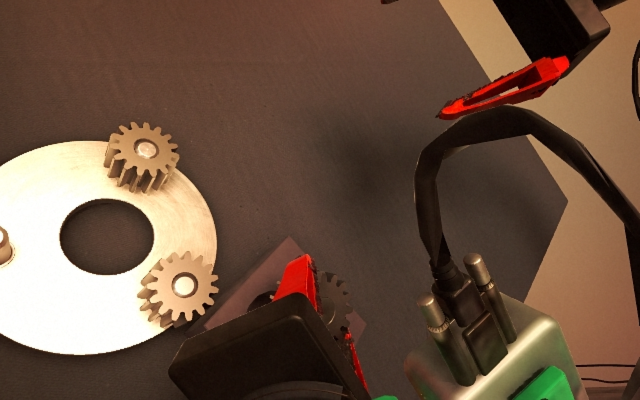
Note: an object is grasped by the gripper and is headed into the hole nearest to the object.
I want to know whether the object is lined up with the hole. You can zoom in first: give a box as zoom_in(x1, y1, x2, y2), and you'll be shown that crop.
zoom_in(170, 220, 350, 400)
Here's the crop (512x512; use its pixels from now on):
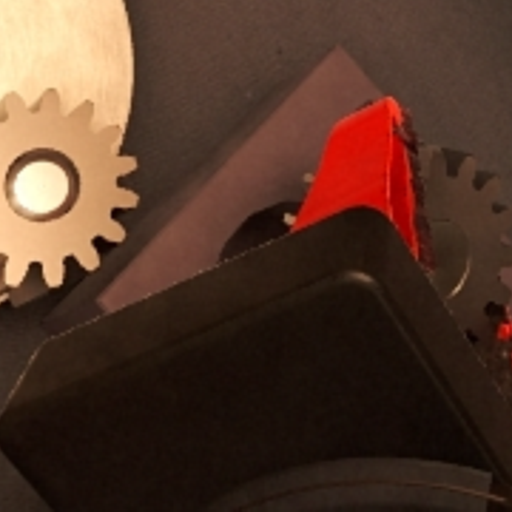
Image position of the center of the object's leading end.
(368, 235)
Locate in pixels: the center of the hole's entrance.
(303, 302)
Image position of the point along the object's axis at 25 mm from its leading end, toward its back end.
(437, 260)
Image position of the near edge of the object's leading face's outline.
(278, 259)
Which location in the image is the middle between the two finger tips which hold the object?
(421, 211)
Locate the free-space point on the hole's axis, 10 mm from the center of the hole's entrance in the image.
(325, 295)
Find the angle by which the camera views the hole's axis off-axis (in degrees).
31°
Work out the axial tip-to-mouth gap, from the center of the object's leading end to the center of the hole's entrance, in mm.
29 mm
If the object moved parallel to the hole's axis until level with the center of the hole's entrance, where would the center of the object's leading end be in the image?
(300, 260)
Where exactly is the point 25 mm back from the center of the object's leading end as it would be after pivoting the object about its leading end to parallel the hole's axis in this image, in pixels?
(438, 209)
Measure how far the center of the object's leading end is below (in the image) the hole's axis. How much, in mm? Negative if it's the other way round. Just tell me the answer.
-9
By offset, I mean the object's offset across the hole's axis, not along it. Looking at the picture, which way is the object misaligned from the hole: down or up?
Up
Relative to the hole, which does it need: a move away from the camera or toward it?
toward
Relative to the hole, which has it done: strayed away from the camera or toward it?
away
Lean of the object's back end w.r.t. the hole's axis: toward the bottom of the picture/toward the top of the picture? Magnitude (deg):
down, 21°
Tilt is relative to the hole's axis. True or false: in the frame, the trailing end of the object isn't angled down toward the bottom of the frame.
False
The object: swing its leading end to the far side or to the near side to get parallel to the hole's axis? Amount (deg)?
near side, 7°
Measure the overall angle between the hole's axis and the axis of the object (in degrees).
22°
